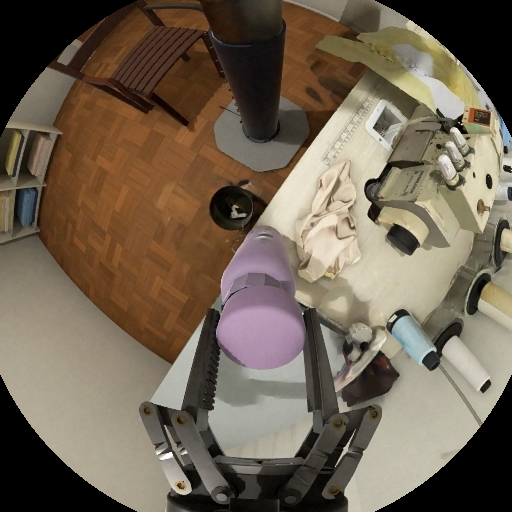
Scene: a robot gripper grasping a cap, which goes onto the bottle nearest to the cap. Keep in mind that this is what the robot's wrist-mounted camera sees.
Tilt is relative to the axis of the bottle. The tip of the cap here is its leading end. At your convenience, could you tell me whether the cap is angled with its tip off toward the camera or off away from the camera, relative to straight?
Toward
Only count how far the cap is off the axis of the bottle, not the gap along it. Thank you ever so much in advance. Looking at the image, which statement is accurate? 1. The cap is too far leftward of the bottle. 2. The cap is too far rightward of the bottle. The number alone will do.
2
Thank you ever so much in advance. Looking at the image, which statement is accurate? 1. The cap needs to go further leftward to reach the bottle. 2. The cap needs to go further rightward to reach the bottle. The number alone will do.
1
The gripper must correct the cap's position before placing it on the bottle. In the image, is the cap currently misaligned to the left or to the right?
To the right
